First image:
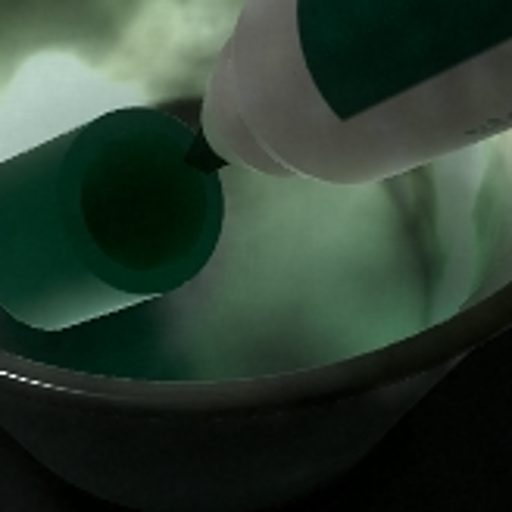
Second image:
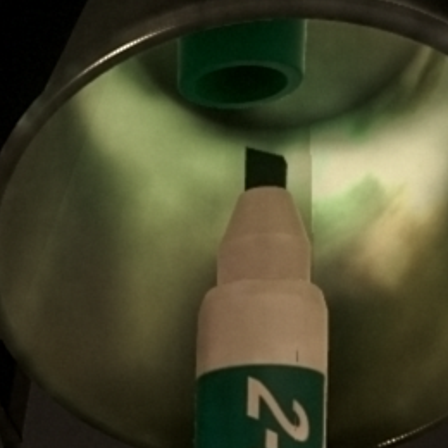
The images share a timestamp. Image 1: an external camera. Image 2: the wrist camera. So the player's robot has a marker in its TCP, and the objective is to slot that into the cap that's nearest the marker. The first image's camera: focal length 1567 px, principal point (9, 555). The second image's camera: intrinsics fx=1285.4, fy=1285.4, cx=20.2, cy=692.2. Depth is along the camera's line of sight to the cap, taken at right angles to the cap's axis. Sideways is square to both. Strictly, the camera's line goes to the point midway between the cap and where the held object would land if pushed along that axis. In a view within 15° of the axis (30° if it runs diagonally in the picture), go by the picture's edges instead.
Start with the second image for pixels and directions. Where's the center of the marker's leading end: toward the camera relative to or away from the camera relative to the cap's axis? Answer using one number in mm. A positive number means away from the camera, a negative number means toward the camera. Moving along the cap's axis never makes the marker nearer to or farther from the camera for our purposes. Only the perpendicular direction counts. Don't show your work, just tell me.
-1.1
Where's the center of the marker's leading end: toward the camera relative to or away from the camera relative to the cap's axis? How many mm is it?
Toward, 1.1 mm
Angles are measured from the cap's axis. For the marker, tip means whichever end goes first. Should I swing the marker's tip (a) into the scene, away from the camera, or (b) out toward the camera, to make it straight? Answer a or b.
b
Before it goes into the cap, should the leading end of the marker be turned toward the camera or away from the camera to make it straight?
toward
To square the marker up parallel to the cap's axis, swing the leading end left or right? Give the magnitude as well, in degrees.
Left, 1°
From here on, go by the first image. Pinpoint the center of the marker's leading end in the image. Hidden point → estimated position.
(202, 147)
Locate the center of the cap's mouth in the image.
(144, 200)
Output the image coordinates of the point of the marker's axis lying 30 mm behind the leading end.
(403, 37)
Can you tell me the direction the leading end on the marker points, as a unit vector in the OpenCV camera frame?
[-0.31, -0.01, 0.95]
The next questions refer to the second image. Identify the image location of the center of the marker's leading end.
(261, 148)
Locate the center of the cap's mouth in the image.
(240, 84)
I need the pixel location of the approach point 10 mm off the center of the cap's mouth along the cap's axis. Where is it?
(239, 162)
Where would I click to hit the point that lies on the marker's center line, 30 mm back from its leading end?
(256, 375)
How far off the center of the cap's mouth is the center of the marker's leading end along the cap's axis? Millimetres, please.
8.7 mm
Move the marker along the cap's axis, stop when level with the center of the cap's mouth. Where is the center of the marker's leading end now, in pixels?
(262, 80)
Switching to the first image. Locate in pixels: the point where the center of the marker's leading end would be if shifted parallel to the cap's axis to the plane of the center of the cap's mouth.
(153, 167)
